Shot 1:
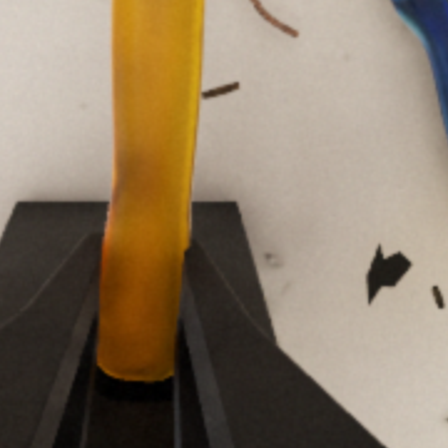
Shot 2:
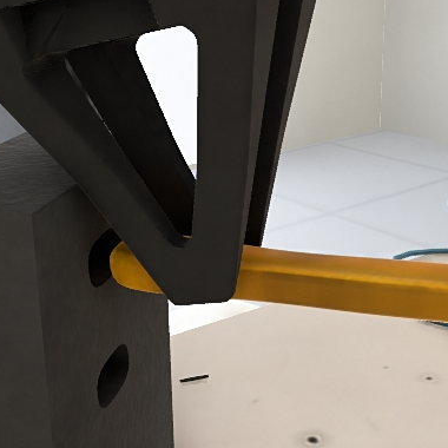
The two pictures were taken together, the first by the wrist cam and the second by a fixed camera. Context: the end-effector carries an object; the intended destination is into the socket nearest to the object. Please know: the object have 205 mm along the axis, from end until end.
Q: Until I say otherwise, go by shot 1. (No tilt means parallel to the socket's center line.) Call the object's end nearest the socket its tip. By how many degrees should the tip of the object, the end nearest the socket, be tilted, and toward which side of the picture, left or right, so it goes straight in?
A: 3.2° to the right
